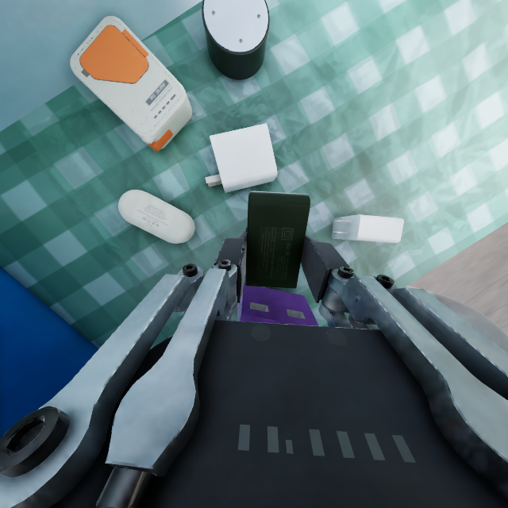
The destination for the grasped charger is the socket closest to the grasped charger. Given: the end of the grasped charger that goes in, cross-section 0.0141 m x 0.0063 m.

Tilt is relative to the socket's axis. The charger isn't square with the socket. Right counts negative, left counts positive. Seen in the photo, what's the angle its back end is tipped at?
12.3°
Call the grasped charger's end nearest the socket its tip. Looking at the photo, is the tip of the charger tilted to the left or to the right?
To the right.
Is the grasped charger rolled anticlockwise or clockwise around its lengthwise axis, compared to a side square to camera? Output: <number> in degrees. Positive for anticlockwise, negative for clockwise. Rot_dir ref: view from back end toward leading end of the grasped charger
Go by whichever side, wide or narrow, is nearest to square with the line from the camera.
+5.9
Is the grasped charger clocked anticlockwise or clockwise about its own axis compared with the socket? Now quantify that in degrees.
3.1° clockwise
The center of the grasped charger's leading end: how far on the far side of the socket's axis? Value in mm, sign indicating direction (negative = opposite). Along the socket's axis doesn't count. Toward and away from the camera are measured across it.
+1.2
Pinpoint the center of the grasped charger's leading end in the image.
x=267, y=285
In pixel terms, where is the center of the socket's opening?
x=259, y=307
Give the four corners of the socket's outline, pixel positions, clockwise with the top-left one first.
x=251, y=302, x=266, y=305, x=267, y=311, x=251, y=308
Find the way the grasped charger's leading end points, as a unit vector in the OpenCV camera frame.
[-0.05, 0.93, 0.37]
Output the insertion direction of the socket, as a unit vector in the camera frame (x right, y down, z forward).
[-0.26, 0.89, 0.38]
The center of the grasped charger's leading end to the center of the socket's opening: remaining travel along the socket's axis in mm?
24.3 mm
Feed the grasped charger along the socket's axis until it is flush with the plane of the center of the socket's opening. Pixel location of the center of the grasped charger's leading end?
x=259, y=306
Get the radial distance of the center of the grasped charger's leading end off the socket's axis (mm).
1.2
